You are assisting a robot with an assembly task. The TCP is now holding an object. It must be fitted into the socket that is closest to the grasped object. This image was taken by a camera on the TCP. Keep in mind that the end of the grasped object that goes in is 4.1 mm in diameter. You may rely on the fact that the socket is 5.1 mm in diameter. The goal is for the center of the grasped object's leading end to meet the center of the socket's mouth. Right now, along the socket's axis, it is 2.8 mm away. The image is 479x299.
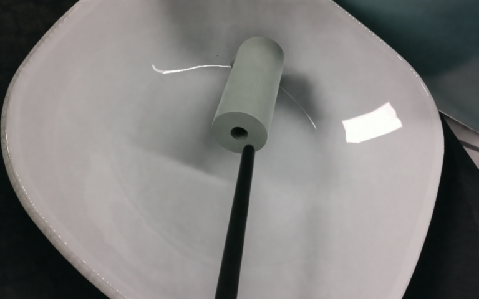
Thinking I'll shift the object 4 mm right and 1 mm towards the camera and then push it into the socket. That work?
Not yet. That move goes the wrong way. Swing the object's rear end 4° left, pivoting on its leading end. Shift the object 4 mm left and 1 mm towards the camera. Then guide it straight in.
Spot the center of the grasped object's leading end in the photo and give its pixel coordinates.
[249, 146]
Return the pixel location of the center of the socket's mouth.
[239, 133]
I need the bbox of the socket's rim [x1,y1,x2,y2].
[230, 126, 248, 140]
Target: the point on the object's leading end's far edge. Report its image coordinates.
[248, 151]
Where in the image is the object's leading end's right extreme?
[255, 148]
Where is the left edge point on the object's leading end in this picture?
[243, 145]
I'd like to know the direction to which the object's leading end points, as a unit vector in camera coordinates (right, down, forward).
[0.13, -0.69, 0.71]
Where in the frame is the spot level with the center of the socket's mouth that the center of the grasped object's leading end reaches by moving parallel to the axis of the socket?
[251, 140]
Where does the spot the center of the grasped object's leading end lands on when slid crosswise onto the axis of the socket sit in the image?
[237, 140]
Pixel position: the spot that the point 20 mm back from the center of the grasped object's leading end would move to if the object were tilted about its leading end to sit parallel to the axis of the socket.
[235, 201]
